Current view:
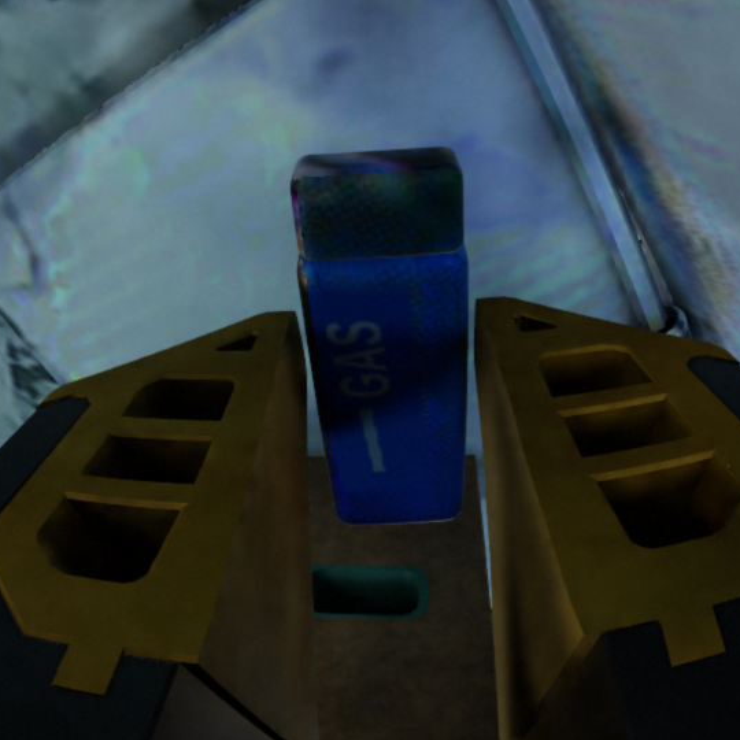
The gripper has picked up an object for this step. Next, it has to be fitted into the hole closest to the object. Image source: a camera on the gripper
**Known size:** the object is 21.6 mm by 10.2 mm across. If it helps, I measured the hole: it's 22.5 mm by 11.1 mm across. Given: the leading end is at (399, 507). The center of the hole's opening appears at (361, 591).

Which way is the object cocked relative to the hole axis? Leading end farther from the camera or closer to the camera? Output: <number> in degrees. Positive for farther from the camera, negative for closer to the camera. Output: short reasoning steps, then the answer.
Leading end at (399, 507)
50 mm back along its center line: (383, 277)
If it were straight, that would be at (392, 277)
The difference has a component of 1.2 px farther from the camera
At about 4.27 px/mm, that's 1.2 / 4.27 = 0.3 mm
Its tail end leans asin(0.3 / 50) = 0° that way
So: 0

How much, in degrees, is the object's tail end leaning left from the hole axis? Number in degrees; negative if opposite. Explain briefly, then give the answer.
Leading end at (399, 507)
50 mm back along its center line: (383, 277)
If it were straight, that would be at (392, 277)
The difference has a component of 8.5 px left
At about 7.74 px/mm, that's 8.5 / 7.74 = 1.1 mm
Its tail end leans asin(1.1 / 50) = 1° that way, so its leading end points right
So: 1

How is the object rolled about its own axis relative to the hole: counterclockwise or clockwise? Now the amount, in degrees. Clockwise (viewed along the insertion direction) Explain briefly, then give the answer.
Across its leading end, its midline runs from (339, 509) to (459, 503)
Matched to the hole, that would run from (339, 508) to (459, 505)
So it's rolled about 2° counterclockwise
So: counterclockwise, 2 degrees

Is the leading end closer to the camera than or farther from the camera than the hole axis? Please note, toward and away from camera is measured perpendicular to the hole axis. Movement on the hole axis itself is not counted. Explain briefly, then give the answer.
Leading end at (399, 507), hole at (361, 591)
Gap along the axis ≈ 27.7 mm
Pushed straight in, it lands at (401, 582)
Its miss has a component of 6.9 px farther from the camera
Scale that way ≈ 3.99 px/mm
Offset = 6.9 / 3.99 = 1.7 mm
So: farther

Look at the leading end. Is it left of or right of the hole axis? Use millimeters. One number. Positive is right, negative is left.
7.9

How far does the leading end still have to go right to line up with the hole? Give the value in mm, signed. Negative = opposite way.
-7.9
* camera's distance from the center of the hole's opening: 14.4 cm
